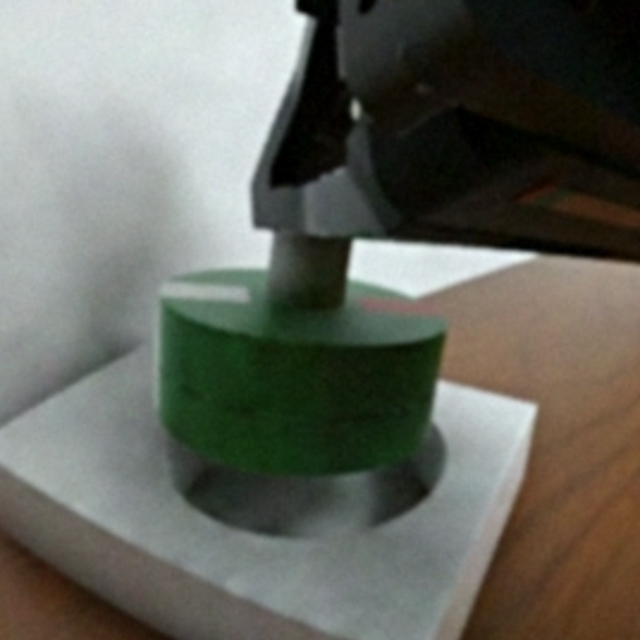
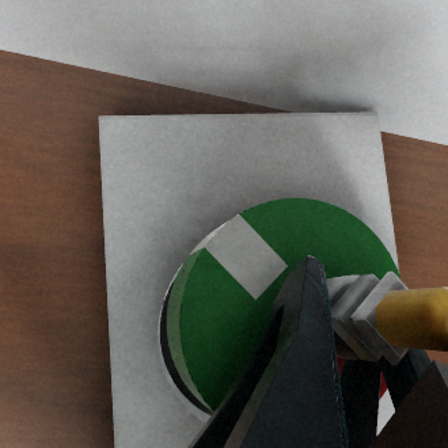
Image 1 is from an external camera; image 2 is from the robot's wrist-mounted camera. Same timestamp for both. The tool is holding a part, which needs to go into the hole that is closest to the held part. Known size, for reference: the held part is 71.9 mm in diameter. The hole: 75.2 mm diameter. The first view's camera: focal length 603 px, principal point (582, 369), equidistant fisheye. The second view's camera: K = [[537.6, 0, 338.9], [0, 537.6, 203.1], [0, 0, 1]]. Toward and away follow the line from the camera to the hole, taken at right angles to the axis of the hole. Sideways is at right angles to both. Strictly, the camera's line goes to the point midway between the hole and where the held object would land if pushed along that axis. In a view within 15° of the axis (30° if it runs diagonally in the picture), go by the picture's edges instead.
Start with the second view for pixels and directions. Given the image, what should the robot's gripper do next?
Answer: Tilt the part's rear end 8° left, pivoting on its leading end. Move the part 4.0 mm down in the image. Then guide it straight in.
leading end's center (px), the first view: (294, 407)
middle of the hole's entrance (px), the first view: (304, 441)
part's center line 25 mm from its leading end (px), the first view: (303, 310)
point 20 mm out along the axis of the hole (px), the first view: (304, 370)
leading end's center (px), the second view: (275, 315)
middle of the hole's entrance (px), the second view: (268, 326)
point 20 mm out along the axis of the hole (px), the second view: (279, 328)
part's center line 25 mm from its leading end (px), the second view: (300, 315)
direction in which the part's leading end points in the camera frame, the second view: [-0.41, 0.18, 0.89]
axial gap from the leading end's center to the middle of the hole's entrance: 8.2 mm
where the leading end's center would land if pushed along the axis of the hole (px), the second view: (271, 315)
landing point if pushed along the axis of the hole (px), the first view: (294, 434)
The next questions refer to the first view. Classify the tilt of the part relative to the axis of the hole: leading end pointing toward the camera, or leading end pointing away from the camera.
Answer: toward
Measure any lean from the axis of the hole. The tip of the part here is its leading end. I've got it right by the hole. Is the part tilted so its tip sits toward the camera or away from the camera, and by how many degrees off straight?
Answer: Tip toward the camera, 6°
